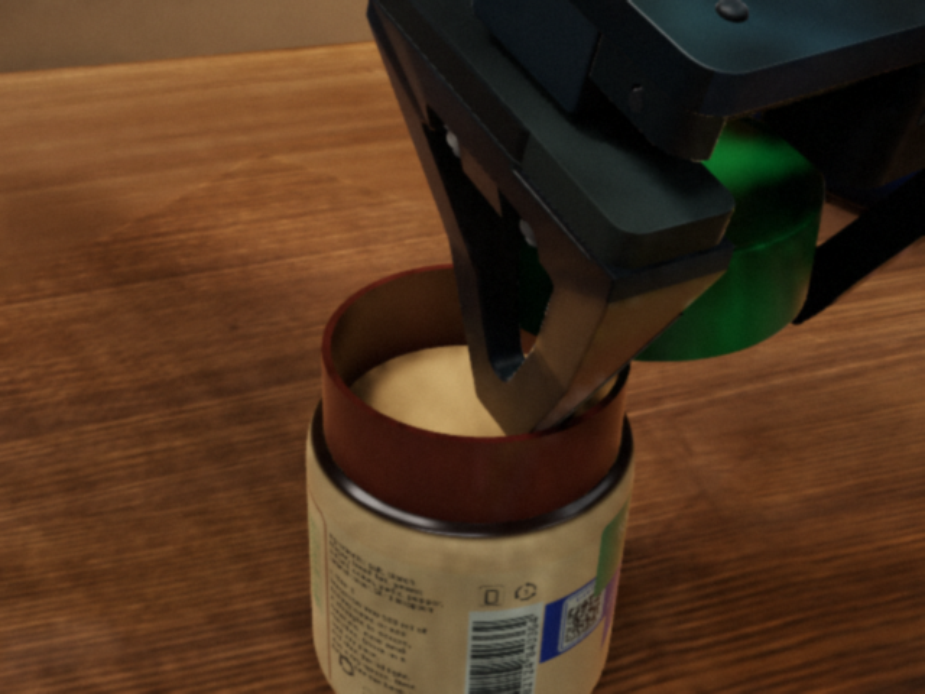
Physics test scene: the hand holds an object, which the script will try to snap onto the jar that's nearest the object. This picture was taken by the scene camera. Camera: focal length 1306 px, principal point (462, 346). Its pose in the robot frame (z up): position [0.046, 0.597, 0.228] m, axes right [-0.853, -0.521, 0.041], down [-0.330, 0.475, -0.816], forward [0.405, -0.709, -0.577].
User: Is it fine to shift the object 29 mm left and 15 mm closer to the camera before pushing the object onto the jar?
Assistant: Yes. It's already straight, so go ahead.
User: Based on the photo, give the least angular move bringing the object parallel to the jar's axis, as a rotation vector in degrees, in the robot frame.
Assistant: [1, -1, 0]
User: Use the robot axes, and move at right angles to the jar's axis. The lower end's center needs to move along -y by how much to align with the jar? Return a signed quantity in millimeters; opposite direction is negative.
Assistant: -25
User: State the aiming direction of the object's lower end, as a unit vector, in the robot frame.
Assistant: [-0.01, -0.01, -1.00]
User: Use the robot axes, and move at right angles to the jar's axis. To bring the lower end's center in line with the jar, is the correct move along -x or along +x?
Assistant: +x
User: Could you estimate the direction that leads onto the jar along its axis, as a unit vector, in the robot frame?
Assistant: [0.00, 0.00, -1.00]
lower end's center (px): (634, 262)
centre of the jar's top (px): (475, 344)
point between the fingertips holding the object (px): (645, 357)
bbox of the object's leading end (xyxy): [464, 181, 807, 362]
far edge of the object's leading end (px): (635, 181)
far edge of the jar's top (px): (490, 263)
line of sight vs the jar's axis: 55°
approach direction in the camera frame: [-0.04, 0.82, 0.58]
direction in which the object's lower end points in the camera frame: [-0.03, 0.81, 0.58]
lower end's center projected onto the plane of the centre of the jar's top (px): (626, 316)
